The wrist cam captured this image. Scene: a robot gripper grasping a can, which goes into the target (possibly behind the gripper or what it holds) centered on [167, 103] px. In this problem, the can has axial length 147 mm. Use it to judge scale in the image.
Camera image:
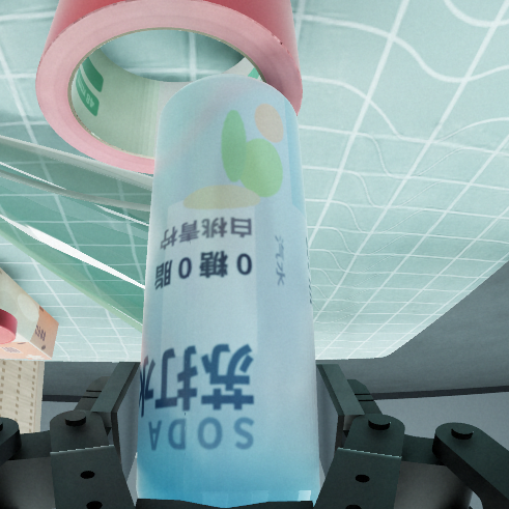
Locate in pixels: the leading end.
[228, 112]
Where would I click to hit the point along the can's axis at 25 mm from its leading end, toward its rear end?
[228, 164]
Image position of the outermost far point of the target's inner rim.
[170, 158]
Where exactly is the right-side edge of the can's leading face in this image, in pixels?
[285, 115]
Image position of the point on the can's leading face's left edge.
[170, 110]
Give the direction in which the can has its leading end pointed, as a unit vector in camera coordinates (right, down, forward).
[0.00, -0.94, 0.35]
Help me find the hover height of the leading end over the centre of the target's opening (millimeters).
3 mm
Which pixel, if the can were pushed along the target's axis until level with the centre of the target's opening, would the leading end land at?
[228, 107]
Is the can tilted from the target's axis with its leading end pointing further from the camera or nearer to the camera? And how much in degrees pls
Further, 1°
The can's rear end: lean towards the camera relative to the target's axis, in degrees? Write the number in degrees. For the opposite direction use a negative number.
1
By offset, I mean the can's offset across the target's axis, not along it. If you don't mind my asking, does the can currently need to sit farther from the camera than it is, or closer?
closer
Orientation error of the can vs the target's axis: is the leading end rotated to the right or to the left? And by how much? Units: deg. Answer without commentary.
Right, 1°
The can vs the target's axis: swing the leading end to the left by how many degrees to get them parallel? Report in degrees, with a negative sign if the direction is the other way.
1
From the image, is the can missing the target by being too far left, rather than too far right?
No
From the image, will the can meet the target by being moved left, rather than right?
Yes
